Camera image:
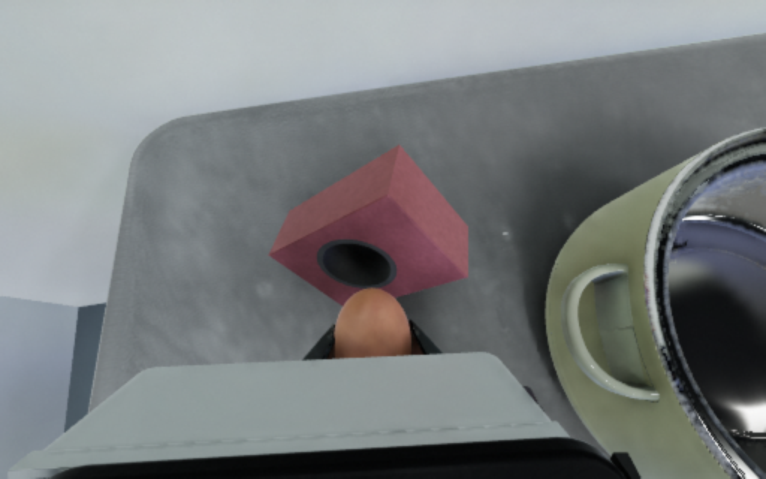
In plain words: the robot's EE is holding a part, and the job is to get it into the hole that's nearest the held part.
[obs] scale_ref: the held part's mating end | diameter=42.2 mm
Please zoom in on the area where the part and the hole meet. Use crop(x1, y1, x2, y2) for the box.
crop(270, 230, 450, 410)
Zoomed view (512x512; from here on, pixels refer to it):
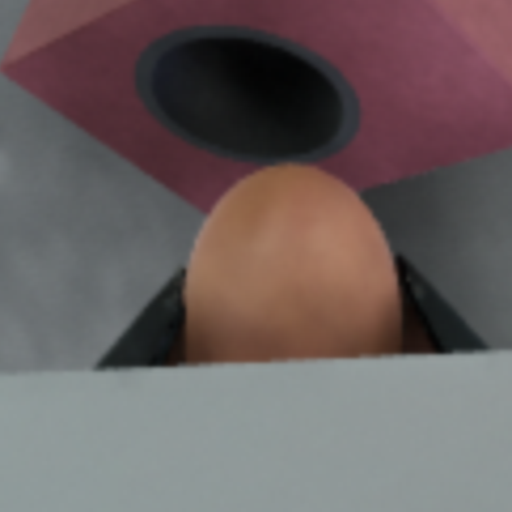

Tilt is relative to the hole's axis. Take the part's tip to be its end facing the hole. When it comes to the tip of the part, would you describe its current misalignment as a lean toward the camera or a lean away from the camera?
Toward

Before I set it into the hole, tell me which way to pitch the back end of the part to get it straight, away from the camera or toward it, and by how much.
Toward the camera by 11°

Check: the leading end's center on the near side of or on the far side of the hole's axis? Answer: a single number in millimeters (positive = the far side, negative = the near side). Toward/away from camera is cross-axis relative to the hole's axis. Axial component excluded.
-3.8

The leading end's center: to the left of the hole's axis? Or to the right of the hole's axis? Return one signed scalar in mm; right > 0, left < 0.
+11.9

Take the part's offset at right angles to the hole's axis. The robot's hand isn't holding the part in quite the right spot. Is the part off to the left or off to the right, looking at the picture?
It's off to the right.
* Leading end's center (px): (287, 168)
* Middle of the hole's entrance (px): (246, 101)
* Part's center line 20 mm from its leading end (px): (290, 265)
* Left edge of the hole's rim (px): (150, 78)
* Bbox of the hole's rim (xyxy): [150, 36, 344, 157]
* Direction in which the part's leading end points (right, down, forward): [-0.05, -0.89, 0.46]
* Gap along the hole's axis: 16.5 mm
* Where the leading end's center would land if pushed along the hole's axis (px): (301, 104)
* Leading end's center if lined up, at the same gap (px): (230, 164)
